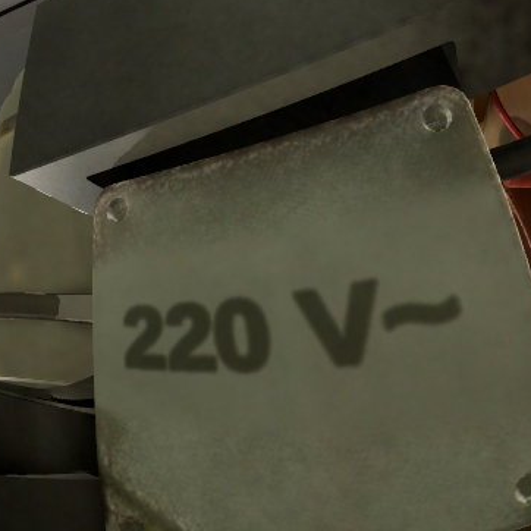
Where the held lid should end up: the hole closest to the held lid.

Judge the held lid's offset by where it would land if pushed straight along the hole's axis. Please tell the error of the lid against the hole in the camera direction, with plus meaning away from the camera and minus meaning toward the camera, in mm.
+2 mm

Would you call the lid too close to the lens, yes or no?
No

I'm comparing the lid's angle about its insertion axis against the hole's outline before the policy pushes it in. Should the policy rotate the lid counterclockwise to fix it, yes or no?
Yes.

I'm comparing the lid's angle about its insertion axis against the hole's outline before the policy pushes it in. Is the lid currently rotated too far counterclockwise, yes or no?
No.

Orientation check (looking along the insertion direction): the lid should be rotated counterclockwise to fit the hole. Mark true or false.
True
